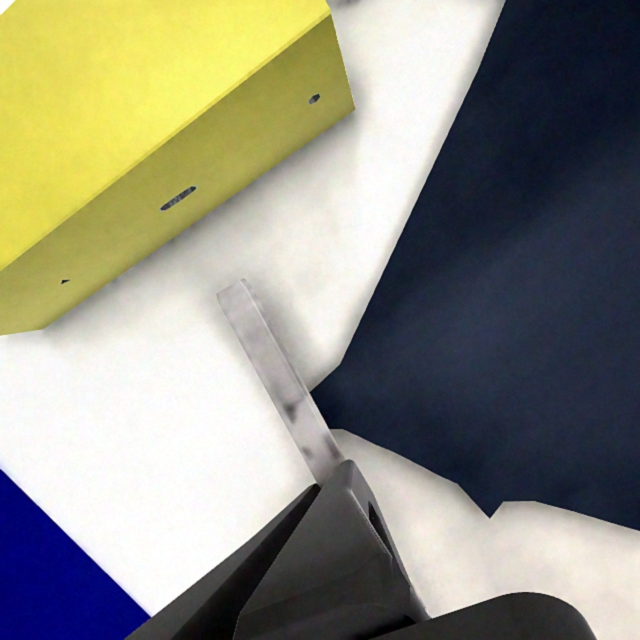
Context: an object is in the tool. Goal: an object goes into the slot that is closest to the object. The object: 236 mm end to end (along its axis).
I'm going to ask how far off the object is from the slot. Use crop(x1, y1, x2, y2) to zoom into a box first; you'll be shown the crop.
crop(70, 130, 350, 410)
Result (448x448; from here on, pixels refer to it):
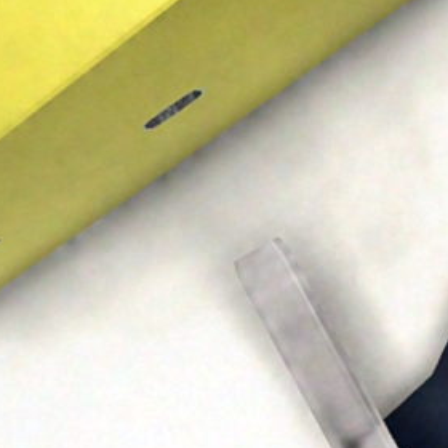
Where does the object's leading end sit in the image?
[256, 249]
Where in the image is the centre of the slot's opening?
[173, 109]
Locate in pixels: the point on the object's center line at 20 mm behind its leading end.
[307, 344]
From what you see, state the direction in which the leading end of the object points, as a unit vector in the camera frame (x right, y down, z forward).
[-0.47, -0.88, -0.04]
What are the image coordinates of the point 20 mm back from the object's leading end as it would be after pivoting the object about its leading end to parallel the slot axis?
[310, 343]
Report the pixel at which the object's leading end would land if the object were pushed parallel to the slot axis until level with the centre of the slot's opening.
[171, 102]
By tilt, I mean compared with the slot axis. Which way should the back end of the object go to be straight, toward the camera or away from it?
Toward the camera, by 3.1°.
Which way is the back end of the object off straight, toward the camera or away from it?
Away from the camera, by 3.1°.
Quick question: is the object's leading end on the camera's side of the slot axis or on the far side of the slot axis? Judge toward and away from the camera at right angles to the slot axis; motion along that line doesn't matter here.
camera's side
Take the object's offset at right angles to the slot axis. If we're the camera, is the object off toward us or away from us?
toward us
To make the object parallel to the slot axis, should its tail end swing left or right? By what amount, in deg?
1.5° right
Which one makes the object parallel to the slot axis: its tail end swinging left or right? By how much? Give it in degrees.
1.5° right
